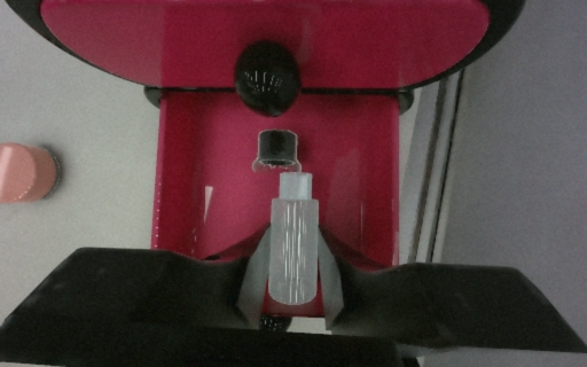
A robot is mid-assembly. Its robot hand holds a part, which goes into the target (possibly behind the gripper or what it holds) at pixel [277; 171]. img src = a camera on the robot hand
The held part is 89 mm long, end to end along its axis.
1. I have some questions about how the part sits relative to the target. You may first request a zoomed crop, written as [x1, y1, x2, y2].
[220, 120, 380, 280]
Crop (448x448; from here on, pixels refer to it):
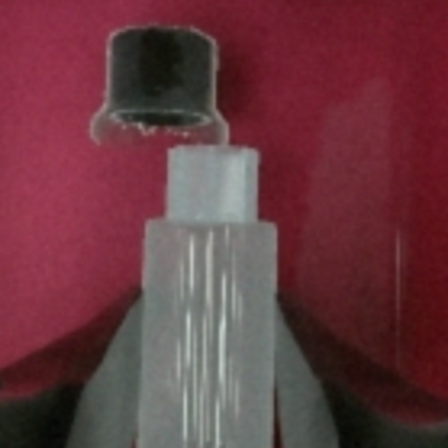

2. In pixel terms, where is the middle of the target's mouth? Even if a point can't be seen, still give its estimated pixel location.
[160, 142]

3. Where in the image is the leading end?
[213, 150]

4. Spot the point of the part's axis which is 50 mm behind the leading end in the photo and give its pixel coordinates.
[207, 333]

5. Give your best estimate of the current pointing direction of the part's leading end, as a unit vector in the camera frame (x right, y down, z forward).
[0.03, -1.00, 0.05]

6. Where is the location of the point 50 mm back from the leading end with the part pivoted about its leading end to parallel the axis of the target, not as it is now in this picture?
[208, 334]

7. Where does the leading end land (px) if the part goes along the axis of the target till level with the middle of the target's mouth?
[213, 142]

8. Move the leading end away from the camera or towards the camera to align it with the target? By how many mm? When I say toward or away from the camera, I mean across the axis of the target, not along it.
Can't tell exactly from this view: probably between 10.0 mm towards and 18.0 mm away. I'd look again from closer, or from another side.

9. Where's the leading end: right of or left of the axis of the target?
Right

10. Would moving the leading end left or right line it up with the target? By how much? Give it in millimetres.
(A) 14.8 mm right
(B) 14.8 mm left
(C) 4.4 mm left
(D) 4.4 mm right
B
